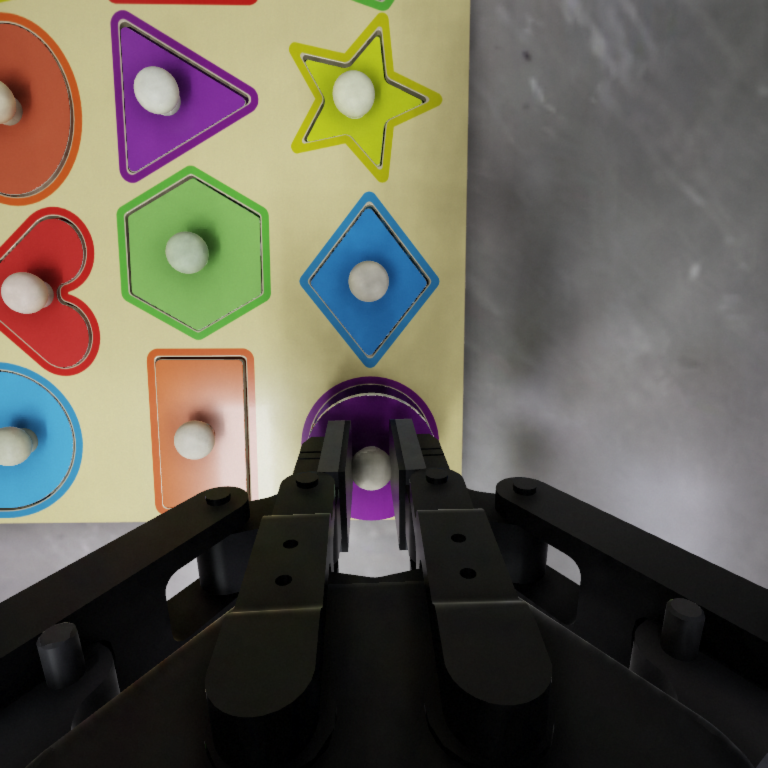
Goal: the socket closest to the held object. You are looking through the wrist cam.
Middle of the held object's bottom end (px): (371, 456)
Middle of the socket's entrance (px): (370, 444)
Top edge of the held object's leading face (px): (371, 392)
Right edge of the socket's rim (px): (431, 444)
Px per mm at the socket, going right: 2.8
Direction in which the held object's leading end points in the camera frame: [-0.02, -0.22, 0.98]
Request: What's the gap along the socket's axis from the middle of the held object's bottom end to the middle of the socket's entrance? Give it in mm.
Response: Can't tell exactly from nearly end-on: roughly 6 to 25 mm. A side view would settle it.
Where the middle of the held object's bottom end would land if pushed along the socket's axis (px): (371, 443)
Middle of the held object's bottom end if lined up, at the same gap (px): (370, 457)
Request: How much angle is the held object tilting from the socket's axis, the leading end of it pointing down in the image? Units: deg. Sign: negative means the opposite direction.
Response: -5.3
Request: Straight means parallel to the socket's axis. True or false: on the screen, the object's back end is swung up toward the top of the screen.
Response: False
